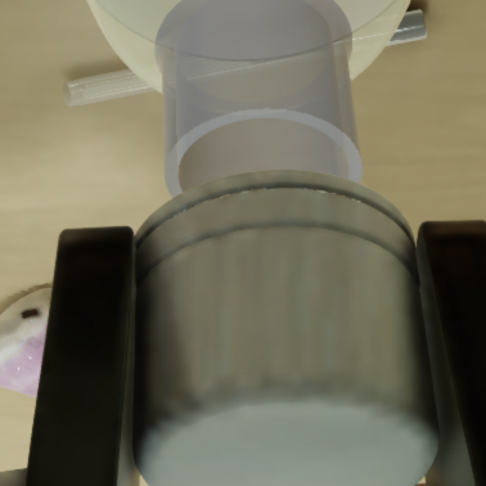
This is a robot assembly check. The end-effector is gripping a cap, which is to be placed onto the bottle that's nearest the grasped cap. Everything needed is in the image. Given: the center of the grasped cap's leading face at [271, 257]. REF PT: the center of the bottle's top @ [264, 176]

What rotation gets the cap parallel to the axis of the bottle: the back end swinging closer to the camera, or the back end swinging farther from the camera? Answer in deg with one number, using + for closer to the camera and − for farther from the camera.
-1

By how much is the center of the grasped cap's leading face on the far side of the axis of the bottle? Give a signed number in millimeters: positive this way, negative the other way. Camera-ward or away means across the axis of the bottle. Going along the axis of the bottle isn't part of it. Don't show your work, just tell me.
-6

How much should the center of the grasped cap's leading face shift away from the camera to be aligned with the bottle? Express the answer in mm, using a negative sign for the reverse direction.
6
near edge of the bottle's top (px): [260, 108]
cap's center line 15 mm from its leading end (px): [277, 381]
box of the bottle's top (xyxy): [165, 109, 363, 234]
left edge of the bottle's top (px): [164, 181]
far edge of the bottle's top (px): [267, 235]
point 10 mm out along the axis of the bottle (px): [268, 242]
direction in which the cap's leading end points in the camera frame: [-0.04, -0.72, 0.70]
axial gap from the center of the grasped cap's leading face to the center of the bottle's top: 16 mm
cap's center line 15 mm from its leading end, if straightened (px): [278, 382]
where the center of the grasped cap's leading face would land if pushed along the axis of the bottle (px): [264, 144]
